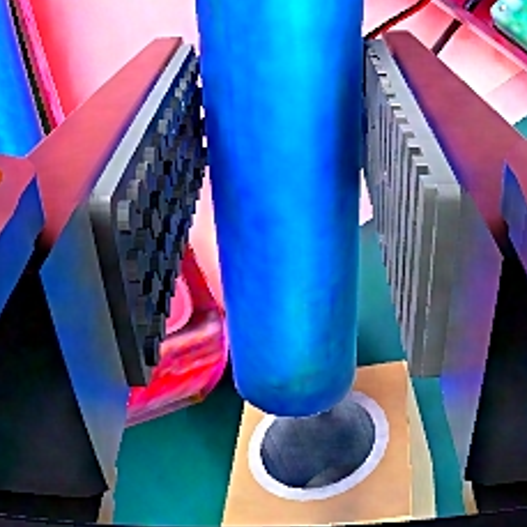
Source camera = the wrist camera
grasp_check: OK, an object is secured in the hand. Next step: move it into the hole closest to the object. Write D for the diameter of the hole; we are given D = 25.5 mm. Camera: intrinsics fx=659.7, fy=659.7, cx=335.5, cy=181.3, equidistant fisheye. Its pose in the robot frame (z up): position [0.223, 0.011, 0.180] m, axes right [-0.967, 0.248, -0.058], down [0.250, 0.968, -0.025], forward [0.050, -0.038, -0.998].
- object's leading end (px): (295,378)
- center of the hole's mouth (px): (316,440)
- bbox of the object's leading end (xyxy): [236, 339, 353, 422]
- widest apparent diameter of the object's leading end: 118 px
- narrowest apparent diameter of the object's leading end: 83 px
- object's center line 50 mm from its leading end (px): (284,156)
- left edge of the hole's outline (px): (261,462)
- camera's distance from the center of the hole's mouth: 14.4 cm
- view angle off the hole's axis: 42°
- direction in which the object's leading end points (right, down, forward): [0.00, 0.88, 0.48]
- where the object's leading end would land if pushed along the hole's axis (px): (315,427)

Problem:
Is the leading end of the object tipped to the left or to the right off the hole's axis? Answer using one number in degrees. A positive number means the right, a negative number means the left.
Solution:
-13

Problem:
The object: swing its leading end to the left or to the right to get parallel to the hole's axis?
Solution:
right

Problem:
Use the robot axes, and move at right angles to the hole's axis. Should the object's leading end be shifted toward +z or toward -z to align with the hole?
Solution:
+z

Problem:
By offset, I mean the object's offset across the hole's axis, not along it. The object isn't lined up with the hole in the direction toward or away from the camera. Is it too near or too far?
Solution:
Too far

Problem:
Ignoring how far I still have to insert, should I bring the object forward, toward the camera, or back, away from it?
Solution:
I should bring it forward.

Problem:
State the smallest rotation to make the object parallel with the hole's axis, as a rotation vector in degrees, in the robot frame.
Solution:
[1, 7, 12]

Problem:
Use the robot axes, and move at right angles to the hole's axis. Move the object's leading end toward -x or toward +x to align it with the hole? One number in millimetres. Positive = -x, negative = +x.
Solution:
0.1

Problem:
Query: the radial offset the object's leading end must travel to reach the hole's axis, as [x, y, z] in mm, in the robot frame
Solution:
[-0.1, 2.0, 3.4]
